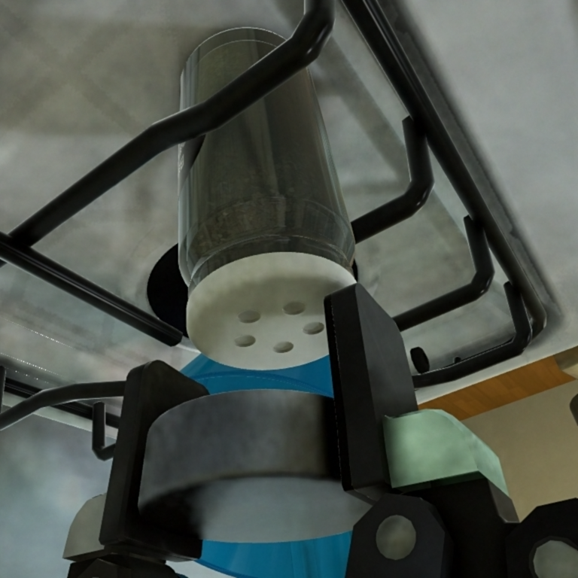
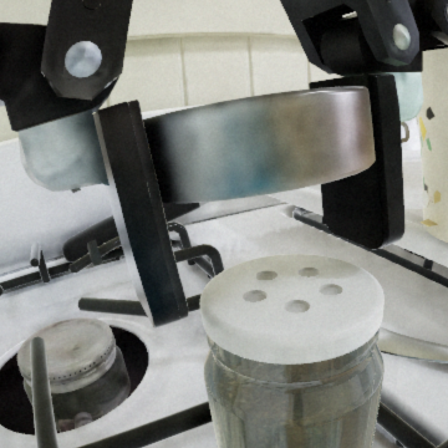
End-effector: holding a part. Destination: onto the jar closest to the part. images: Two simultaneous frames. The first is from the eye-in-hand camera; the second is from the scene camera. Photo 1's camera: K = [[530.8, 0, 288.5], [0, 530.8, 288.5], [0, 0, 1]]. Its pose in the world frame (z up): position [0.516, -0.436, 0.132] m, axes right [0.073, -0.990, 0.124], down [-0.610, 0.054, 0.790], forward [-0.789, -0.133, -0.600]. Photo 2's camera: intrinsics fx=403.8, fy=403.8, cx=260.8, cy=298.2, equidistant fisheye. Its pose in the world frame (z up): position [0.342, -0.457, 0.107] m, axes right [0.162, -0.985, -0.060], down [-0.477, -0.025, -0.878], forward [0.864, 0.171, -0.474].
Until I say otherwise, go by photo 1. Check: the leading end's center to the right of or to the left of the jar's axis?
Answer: left
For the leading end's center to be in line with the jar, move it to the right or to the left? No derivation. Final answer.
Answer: right
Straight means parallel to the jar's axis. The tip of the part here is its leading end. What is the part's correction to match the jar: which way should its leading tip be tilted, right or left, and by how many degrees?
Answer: Left, 5.4 degrees
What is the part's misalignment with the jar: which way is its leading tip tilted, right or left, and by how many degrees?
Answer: Right, 5.4 degrees
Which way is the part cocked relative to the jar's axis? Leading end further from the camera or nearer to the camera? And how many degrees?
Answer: 0.4 degrees further
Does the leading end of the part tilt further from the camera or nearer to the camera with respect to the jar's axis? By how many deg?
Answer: 0.4 degrees further
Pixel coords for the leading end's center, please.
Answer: (263, 439)
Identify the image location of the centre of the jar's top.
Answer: (277, 329)
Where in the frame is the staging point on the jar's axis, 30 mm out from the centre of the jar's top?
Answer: (294, 463)
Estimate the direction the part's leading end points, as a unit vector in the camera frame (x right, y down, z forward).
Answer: [-0.03, -0.79, 0.61]
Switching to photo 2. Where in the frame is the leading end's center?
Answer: (259, 171)
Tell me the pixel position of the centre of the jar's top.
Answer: (291, 286)
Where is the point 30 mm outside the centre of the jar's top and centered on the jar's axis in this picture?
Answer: (286, 142)
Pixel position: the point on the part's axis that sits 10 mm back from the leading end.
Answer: (251, 120)
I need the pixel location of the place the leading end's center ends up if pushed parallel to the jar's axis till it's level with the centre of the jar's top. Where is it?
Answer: (266, 287)
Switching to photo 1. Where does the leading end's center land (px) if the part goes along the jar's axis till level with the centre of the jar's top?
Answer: (253, 331)
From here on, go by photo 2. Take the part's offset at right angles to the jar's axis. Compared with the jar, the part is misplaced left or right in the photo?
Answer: Left
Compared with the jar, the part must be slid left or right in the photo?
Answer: Right
